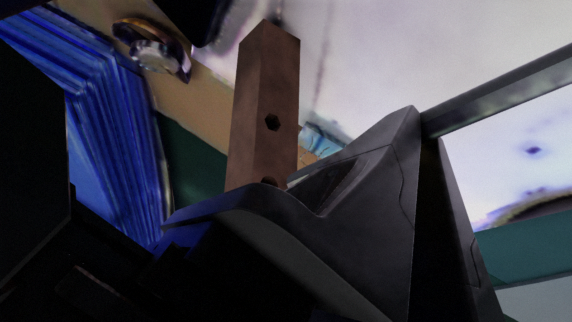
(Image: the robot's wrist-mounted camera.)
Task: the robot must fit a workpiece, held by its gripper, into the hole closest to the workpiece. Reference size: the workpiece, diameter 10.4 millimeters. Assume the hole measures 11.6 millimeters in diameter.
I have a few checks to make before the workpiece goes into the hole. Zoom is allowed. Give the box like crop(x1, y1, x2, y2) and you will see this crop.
crop(240, 140, 340, 240)
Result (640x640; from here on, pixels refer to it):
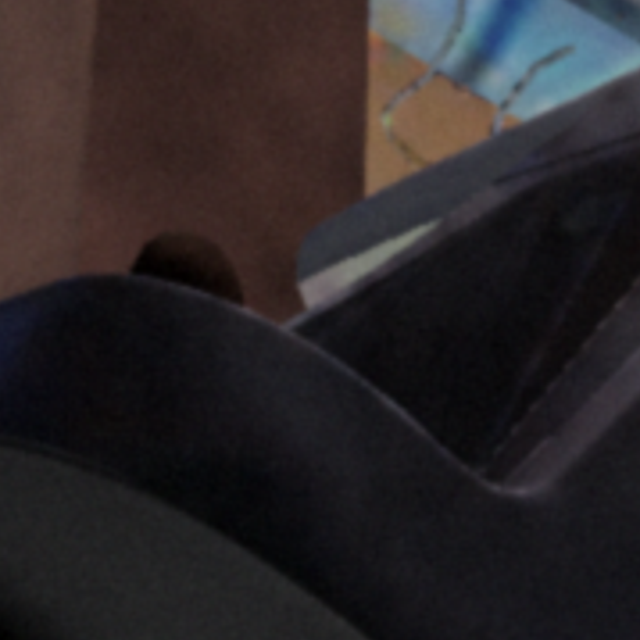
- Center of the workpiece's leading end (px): [338, 284]
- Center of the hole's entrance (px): [187, 298]
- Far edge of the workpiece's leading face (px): [383, 270]
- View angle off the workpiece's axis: 41°
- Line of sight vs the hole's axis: 37°
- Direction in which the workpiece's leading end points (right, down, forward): [-0.58, 0.31, 0.75]

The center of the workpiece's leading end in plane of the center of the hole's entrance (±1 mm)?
No
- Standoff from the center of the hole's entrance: 18 mm
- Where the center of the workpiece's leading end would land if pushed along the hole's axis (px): [202, 323]

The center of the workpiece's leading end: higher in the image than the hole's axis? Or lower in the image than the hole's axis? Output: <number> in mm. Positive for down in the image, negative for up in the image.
+2

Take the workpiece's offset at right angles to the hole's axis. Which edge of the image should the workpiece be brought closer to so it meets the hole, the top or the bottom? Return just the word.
top

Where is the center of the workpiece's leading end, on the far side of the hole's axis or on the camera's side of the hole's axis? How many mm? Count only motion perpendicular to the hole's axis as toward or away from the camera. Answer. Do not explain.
1 mm to the far side

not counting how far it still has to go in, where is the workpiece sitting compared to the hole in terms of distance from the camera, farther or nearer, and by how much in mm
farther, 1 mm

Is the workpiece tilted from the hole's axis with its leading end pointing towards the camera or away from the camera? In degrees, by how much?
1° away

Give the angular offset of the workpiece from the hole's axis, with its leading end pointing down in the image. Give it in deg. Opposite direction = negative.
+5

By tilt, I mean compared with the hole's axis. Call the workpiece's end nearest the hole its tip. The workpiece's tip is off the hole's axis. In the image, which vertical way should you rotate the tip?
Up
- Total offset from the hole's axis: 2 mm
